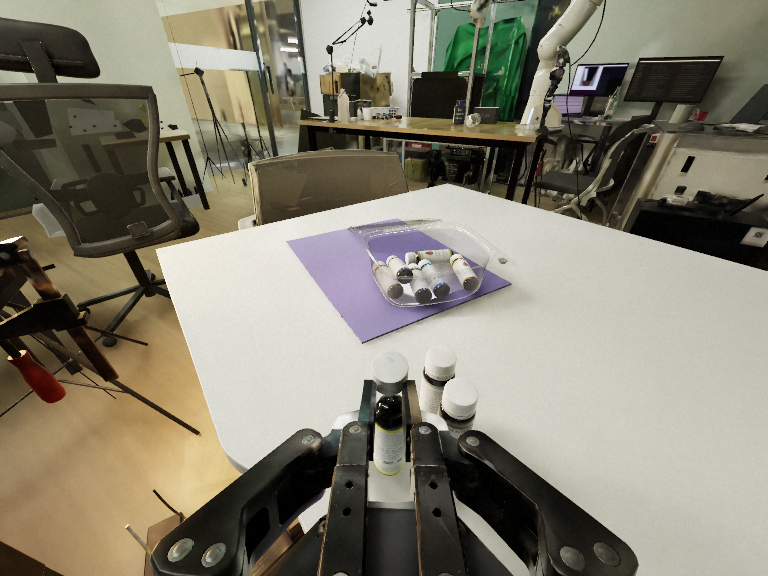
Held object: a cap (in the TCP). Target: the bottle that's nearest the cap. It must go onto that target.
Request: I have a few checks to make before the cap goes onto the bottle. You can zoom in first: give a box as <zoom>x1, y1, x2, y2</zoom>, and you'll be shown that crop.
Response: <zoom>340, 330, 440, 430</zoom>
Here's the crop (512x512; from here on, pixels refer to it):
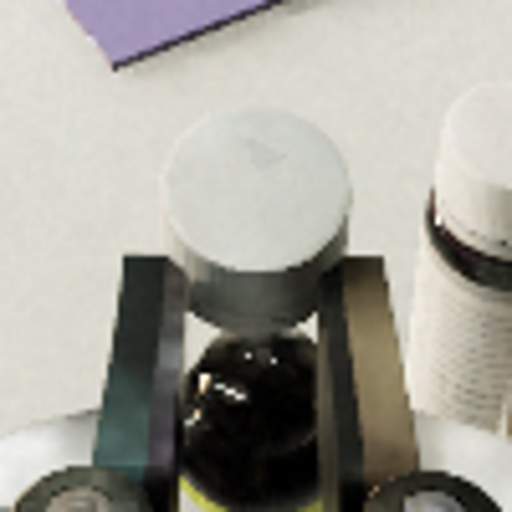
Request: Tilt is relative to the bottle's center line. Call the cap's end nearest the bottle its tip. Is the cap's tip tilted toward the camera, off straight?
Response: No.
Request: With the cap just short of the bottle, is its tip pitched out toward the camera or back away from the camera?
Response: Back away from the camera
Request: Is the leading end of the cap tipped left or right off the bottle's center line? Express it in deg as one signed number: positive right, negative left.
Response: -0.7
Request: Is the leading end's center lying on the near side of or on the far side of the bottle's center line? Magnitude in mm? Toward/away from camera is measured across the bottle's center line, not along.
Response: Far side, 0.7 mm
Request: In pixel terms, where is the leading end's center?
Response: (252, 247)
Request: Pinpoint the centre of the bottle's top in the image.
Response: (263, 373)
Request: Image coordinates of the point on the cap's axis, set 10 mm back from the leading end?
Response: (254, 201)
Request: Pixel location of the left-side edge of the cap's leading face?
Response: (159, 243)
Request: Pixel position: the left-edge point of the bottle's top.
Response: (197, 370)
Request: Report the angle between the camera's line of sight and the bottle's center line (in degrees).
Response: 35.7°
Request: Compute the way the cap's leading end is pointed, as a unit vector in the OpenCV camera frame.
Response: [-0.01, 0.72, 0.69]
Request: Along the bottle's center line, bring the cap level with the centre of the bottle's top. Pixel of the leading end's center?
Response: (249, 367)
